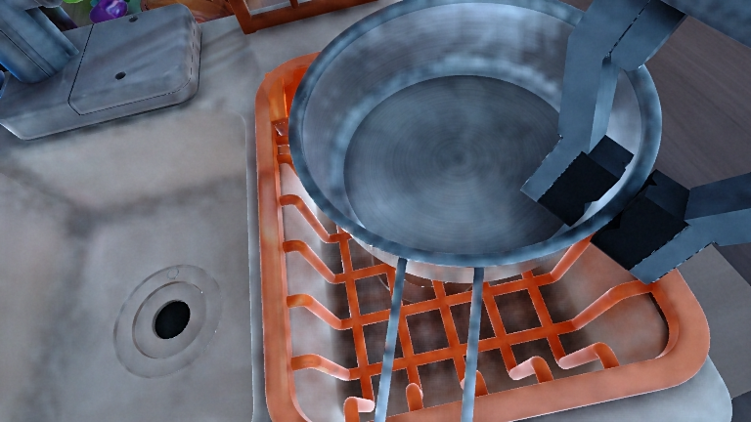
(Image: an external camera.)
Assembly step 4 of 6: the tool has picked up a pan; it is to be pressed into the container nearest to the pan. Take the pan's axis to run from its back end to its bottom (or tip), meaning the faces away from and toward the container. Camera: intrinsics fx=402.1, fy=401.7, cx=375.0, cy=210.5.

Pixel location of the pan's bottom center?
(457, 159)

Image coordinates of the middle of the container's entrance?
(424, 174)

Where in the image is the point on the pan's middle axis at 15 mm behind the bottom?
(458, 131)

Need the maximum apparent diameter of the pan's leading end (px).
264

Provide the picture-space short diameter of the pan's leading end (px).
212

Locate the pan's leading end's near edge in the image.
(460, 282)

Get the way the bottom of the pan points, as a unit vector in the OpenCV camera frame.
[0.15, 0.48, 0.87]

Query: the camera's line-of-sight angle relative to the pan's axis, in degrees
35.7

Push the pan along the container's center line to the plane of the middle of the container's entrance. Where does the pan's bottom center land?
(456, 172)

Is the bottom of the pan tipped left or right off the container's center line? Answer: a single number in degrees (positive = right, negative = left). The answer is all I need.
0.6

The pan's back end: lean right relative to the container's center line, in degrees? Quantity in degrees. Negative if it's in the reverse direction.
-0.6

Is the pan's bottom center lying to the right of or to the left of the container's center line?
Right

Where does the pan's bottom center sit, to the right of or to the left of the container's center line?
Right

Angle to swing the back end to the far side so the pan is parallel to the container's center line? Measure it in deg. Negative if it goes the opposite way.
0.7

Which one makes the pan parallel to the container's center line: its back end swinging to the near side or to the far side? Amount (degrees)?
0.7° to the far side
